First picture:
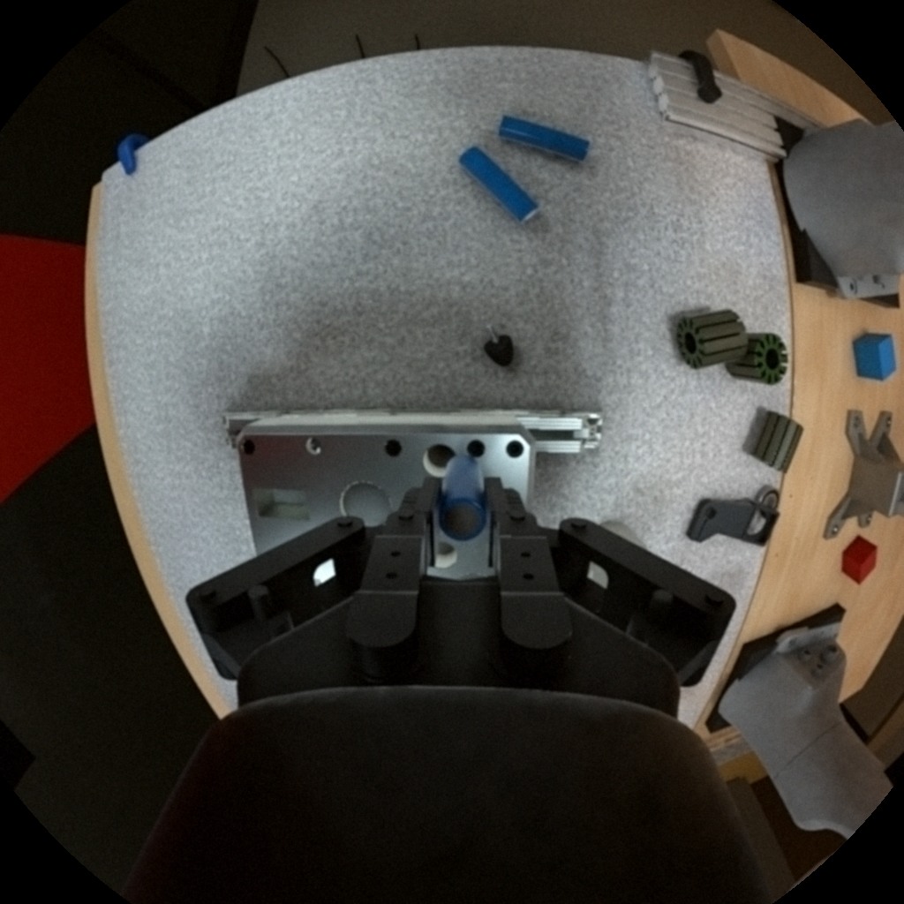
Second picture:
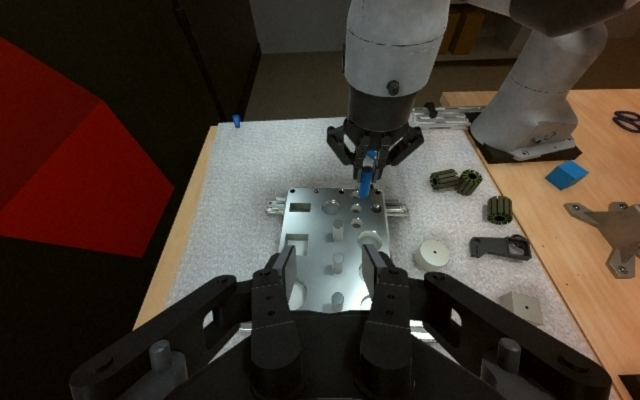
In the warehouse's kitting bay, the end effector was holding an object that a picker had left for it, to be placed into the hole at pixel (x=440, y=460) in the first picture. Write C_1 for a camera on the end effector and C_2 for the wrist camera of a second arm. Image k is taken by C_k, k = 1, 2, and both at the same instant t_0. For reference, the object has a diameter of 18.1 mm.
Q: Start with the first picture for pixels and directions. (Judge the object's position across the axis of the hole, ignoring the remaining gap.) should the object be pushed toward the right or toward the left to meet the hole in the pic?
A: toward the left
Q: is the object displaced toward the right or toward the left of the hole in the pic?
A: toward the right
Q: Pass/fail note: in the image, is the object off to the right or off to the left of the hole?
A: Off to the right
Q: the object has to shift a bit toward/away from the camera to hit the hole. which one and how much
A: toward, 1 mm
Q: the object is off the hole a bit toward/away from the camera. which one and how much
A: away, 1 mm
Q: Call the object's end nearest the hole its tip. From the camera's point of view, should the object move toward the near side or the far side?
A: Toward the near side.
